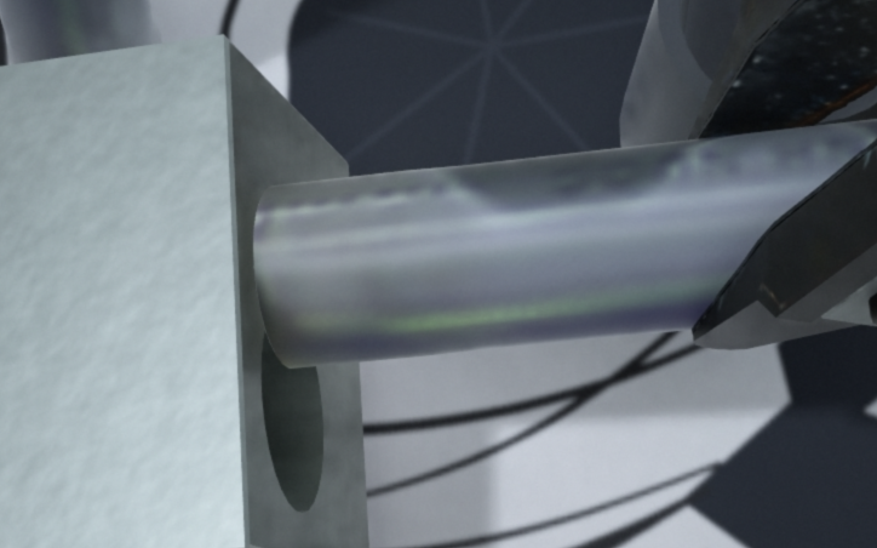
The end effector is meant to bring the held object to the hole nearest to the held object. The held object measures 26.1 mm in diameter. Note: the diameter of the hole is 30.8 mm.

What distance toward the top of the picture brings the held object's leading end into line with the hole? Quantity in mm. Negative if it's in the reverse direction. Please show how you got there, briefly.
Leading end at (280, 277), hole at (293, 406)
Gap along the axis ≈ 1.3 mm
Pushed straight in, it lands at (271, 278)
Its miss has a component of 129.4 px toward the top of the picture
Scale that way ≈ 6.93 px/mm
Offset = 129.4 / 6.93 = 18.7 mm
So: -18.7
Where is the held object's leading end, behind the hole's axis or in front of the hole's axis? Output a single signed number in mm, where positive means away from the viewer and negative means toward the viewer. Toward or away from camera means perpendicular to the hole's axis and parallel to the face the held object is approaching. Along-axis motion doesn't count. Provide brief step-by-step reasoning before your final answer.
Leading end at (280, 277), hole at (293, 406)
Gap along the axis ≈ 1.3 mm
Pushed straight in, it lands at (271, 278)
Its miss has a component of 8.2 px toward the viewer
Scale that way ≈ 1.93 px/mm
Offset = 8.2 / 1.93 = 4.2 mm
So: -4.2
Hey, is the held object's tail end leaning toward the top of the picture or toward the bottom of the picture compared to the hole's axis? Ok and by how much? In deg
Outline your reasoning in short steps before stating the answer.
Leading end at (280, 277)
50 mm back along its center line: (627, 241)
If it were straight, that would be at (627, 237)
The difference has a component of 4.3 px toward the bottom of the picture
At about 7.26 px/mm, that's 4.3 / 7.26 = 0.6 mm
Its tail end leans asin(0.6 / 50) = 1° that way, so its leading end points toward the top of the picture
So: 1 deg down
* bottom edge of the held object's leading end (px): (289, 369)
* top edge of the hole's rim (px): (282, 300)
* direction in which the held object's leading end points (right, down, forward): [-0.97, 0.09, 0.21]
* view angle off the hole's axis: 74 deg
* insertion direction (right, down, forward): [-0.97, 0.10, 0.21]
